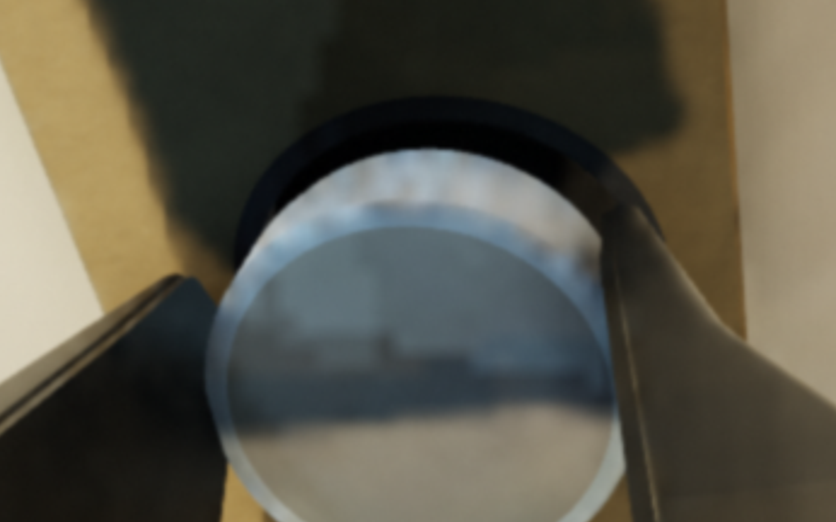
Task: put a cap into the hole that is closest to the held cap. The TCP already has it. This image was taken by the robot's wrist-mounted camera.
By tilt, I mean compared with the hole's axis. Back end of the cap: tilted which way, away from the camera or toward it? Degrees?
Toward the camera, 11°

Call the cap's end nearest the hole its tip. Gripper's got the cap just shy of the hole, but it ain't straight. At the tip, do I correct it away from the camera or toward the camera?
Toward

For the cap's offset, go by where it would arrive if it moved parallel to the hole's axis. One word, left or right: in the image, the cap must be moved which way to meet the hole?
right

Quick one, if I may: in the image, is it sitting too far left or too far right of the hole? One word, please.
left

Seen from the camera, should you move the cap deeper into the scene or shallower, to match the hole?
Deeper

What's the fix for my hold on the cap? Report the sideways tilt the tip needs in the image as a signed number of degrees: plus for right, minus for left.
-3°

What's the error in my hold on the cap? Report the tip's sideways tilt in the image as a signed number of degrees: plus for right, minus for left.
3°

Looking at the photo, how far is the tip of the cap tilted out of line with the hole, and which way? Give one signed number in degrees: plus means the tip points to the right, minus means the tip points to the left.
3°
